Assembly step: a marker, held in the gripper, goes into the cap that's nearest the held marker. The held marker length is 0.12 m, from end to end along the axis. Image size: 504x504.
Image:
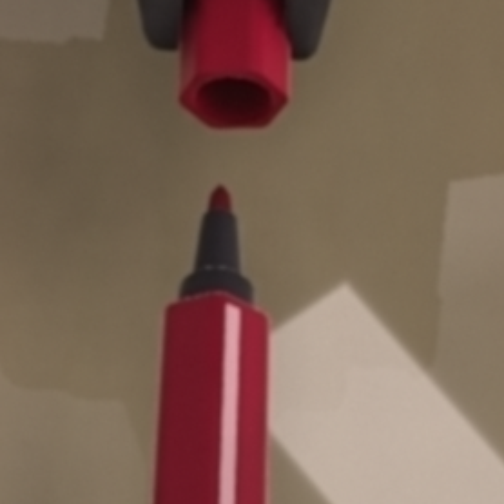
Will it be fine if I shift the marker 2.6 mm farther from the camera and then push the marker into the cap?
Not yet. Tilt the marker's back end 10 deg farther from the camera, pivoting on its leading end. Then make that move, and guide it straight in.
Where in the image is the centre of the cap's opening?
[233, 102]
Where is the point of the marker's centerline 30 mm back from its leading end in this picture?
[211, 437]
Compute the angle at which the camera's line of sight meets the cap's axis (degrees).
55 deg
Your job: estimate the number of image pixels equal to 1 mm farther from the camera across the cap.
5.8
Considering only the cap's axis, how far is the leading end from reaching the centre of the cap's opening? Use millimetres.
11.6 mm
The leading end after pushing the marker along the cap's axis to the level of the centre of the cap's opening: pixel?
[223, 86]
